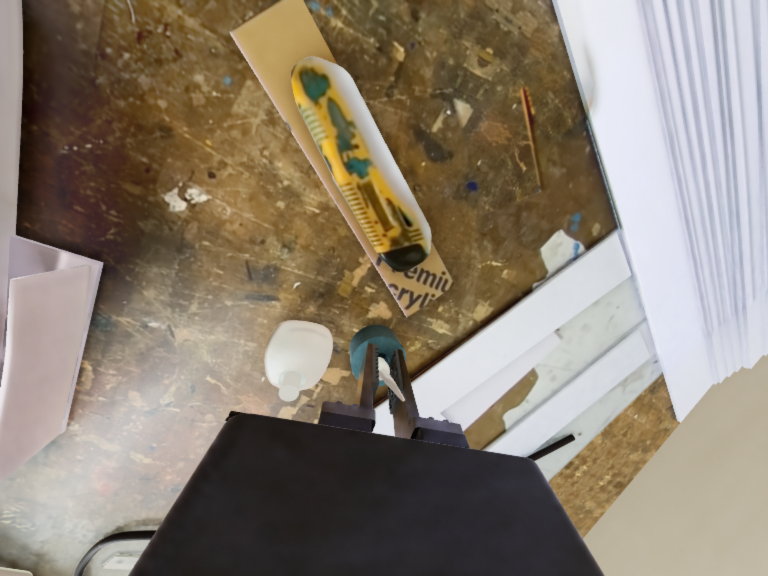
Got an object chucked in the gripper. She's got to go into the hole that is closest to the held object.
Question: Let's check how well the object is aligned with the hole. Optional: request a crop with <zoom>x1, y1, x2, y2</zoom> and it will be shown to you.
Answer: <zoom>340, 350, 440, 450</zoom>
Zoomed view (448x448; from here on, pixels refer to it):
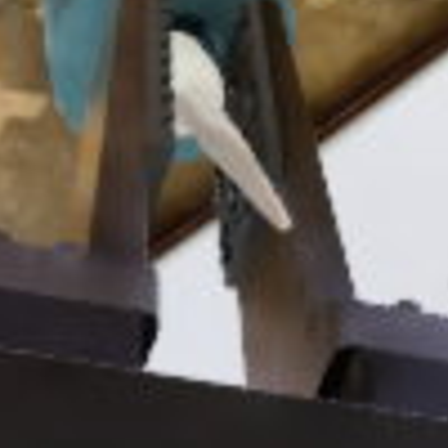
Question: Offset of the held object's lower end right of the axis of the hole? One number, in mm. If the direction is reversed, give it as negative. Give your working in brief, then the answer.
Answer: Leading end at (168, 73), hole at (176, 56)
Gap along the axis ≈ 5.4 mm
Pushed straight in, it lands at (163, 56)
Its miss has a component of 12.3 px left
Scale that way ≈ 5.76 px/mm
Offset = 12.3 / 5.76 = 2.1 mm
Final answer: -2.1
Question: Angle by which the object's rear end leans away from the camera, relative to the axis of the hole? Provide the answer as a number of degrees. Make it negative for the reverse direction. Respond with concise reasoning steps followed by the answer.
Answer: Leading end at (168, 73)
50 mm back along its center line: (228, 152)
If it were straight, that would be at (230, 282)
The difference has a component of 106.6 px toward the camera
At about 6.41 px/mm, that's 106.6 / 6.41 = 16.6 mm
Its rear end leans asin(16.6 / 50) = 19° that way, so its leading end points away from the camera
Final answer: -19
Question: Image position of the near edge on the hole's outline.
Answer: (163, 15)
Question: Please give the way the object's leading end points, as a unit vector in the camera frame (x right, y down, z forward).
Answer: [-0.18, 0.09, 0.98]
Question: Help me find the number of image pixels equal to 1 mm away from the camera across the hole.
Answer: 5.0
